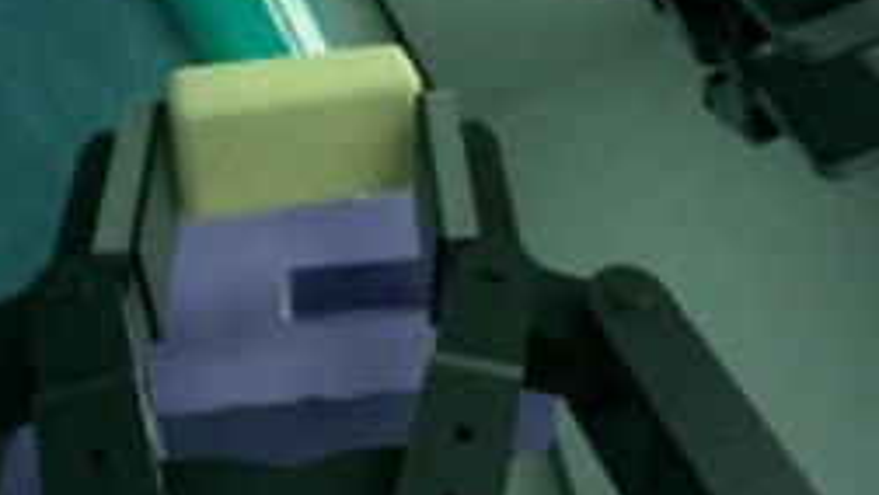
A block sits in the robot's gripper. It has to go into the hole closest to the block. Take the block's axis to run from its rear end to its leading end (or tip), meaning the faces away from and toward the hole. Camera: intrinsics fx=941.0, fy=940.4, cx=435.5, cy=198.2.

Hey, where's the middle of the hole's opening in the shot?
(387, 286)
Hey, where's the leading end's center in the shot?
(298, 188)
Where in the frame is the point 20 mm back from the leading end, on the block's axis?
(291, 94)
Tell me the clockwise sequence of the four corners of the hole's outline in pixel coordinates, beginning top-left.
(283, 269), (482, 252), (495, 304), (283, 323)
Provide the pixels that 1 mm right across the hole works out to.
4.5
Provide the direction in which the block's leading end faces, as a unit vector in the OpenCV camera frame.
[-0.02, 0.82, 0.57]
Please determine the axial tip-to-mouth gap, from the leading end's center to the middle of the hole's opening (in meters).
0.036 m
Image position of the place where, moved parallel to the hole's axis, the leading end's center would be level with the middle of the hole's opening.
(313, 326)
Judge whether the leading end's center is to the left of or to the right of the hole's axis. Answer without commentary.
Left
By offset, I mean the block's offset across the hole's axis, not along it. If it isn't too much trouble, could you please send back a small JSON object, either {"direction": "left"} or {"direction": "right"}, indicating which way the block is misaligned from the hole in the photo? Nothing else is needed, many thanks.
{"direction": "left"}
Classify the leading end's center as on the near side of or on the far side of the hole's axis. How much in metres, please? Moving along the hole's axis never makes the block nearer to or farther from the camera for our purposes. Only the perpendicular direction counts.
Near side, 0.010 m
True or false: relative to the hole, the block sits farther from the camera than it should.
False
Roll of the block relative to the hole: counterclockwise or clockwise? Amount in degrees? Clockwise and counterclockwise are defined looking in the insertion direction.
Counterclockwise, 10°
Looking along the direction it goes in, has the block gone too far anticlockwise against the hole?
Yes
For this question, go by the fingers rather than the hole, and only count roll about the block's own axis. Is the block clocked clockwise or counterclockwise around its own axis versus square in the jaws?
Counterclockwise
